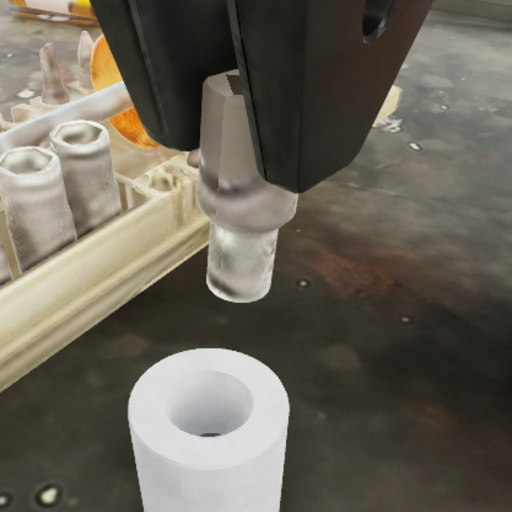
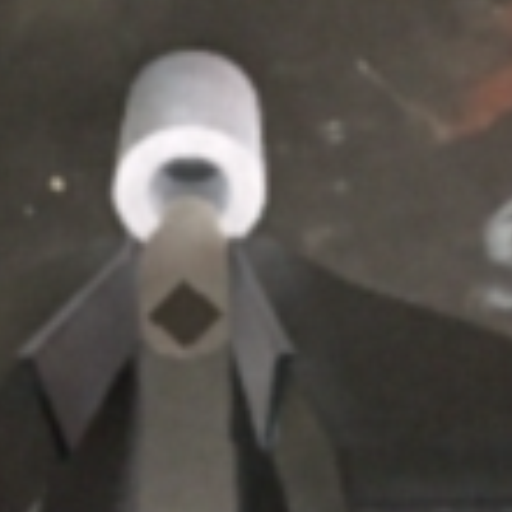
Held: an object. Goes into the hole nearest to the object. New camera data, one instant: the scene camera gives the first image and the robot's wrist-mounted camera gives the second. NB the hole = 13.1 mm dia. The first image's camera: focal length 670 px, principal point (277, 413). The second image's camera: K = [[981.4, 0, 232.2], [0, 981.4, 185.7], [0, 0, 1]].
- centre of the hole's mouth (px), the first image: (209, 402)
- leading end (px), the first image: (238, 285)
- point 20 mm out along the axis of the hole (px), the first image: (205, 294)
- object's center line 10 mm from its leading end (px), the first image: (245, 215)
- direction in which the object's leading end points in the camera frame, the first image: [-0.13, 0.73, 0.67]
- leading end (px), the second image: (189, 222)
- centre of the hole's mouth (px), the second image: (189, 193)
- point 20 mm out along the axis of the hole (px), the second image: (185, 266)
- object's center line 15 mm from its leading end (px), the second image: (187, 273)
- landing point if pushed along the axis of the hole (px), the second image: (192, 159)
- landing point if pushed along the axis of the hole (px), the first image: (236, 381)
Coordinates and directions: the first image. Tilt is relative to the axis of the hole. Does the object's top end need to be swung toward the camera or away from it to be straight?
The top end needs to be swung toward the camera.
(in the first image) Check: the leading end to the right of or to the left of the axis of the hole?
right
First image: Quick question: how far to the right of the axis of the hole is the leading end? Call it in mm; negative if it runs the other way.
4.2
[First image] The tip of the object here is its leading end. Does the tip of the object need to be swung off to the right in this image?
Yes.
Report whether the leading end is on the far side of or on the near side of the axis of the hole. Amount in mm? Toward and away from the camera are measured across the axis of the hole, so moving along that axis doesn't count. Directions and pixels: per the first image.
far side, 4.3 mm
